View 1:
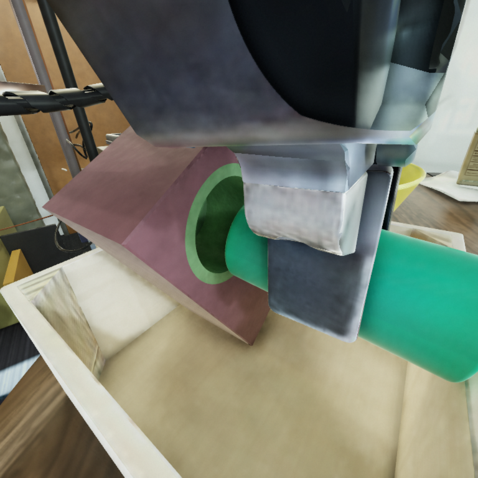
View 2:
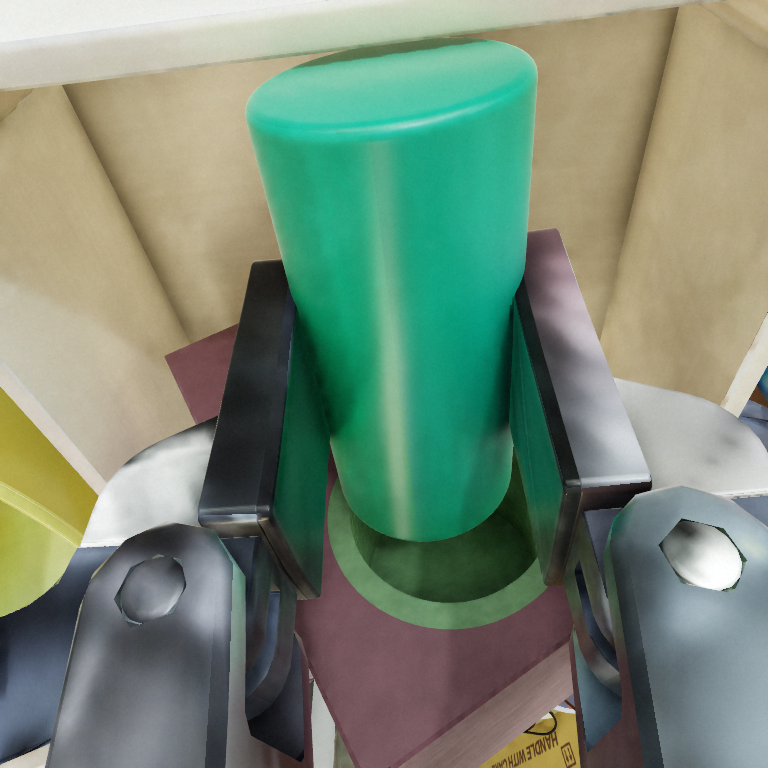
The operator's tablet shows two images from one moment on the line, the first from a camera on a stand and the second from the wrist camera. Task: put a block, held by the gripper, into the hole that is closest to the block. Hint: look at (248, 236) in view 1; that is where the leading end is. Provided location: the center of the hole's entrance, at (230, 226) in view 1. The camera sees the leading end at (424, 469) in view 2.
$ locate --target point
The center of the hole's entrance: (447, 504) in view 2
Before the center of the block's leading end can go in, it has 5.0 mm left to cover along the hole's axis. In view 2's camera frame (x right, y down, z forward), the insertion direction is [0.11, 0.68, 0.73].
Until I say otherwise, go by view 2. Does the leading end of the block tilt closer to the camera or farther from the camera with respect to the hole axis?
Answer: Closer
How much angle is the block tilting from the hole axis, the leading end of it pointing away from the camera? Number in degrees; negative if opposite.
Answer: -4
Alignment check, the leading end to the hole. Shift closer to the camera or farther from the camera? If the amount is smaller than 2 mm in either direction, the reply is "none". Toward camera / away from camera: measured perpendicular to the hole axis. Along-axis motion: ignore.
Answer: Closer
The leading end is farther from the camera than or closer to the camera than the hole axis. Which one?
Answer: Farther
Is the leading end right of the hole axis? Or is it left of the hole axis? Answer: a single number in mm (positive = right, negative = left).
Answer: -3.4
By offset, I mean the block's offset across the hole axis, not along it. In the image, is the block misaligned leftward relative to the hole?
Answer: Yes
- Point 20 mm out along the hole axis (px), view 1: (283, 240)
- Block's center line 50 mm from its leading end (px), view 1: (417, 296)
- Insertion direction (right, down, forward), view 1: [-0.81, -0.24, 0.54]
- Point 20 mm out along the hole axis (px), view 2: (443, 432)
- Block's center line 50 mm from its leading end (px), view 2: (388, 184)
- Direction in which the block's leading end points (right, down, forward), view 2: [0.13, 0.73, 0.67]
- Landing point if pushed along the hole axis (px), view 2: (426, 485)
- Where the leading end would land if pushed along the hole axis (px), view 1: (237, 233)
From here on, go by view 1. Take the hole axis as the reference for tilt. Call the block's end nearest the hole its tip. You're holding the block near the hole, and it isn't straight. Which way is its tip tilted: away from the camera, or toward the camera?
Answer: toward
